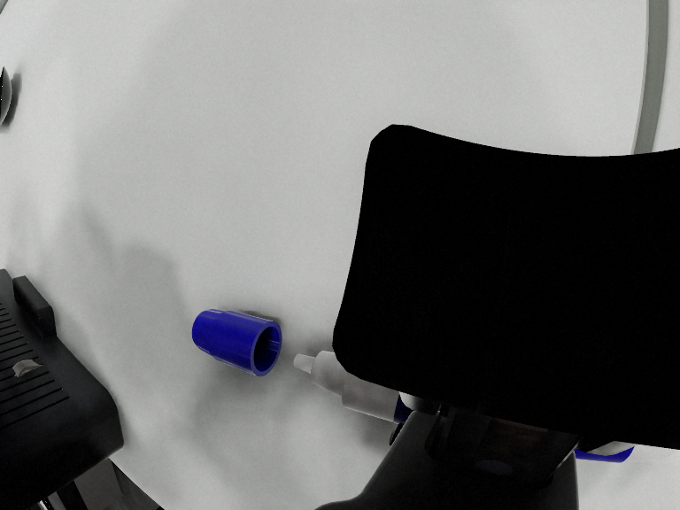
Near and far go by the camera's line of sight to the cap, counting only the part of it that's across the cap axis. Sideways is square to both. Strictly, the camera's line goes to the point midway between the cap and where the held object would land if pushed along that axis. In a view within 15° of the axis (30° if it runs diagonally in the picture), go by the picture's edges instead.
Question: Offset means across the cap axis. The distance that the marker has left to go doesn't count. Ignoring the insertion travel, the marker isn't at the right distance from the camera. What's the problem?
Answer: It's too close to the camera.
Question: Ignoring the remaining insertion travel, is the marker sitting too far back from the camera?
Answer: No.
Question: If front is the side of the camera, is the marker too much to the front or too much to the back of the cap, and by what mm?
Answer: Too much to the front, 1.7 mm.
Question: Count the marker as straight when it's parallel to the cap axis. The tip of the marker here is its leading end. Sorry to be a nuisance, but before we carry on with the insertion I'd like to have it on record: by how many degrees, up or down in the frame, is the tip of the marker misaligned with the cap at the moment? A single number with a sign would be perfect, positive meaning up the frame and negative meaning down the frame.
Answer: +2°
